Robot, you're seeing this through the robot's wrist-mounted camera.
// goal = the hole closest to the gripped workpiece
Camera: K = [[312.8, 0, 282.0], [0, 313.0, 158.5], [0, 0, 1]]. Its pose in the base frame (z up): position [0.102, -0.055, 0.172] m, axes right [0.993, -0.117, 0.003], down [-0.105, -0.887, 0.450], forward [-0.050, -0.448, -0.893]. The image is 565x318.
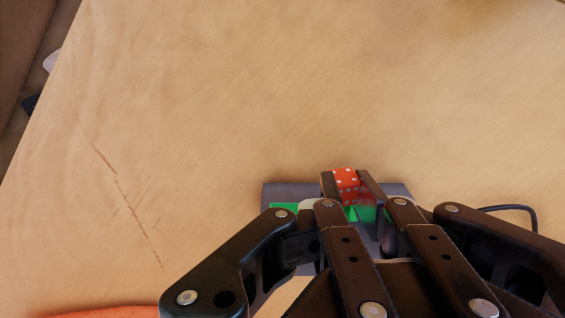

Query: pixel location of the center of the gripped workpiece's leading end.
(340, 197)
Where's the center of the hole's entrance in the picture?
(339, 211)
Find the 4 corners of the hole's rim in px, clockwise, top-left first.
(323, 203), (350, 203), (357, 220), (326, 220)
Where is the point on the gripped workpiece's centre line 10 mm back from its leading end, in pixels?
(342, 183)
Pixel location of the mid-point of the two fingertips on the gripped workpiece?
(342, 186)
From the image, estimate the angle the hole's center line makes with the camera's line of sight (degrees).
54
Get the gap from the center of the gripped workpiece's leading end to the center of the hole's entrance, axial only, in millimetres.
7.2
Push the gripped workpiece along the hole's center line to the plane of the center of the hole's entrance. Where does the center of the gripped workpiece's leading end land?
(339, 208)
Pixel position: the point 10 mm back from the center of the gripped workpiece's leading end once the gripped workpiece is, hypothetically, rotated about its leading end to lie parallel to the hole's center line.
(342, 181)
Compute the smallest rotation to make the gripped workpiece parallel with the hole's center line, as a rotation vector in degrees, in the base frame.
[-8, 1, -1]
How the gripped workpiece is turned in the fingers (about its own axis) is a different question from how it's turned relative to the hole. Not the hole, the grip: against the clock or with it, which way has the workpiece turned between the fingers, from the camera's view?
against
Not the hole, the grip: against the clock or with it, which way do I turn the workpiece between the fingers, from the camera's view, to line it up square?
with
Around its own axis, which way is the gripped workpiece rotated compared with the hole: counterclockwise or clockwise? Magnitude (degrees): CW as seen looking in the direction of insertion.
12° counterclockwise
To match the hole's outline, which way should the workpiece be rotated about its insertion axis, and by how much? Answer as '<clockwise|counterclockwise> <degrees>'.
clockwise 12
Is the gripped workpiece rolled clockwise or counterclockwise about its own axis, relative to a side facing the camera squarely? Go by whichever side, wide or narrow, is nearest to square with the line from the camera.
counterclockwise
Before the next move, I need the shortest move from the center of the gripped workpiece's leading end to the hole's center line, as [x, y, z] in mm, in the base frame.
[-0.7, 0.1, 3.2]
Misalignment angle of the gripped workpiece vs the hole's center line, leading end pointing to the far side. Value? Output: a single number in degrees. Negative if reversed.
+8
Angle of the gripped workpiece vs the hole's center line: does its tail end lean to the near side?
yes
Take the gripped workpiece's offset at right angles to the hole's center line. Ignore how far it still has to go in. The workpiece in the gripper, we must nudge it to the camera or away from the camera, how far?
To the camera, 3.3 mm.
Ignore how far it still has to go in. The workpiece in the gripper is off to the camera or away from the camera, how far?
Away from the camera, 3.3 mm.
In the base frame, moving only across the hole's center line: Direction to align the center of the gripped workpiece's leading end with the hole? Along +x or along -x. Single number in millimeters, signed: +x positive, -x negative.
-0.7
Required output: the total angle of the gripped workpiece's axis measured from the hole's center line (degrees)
8
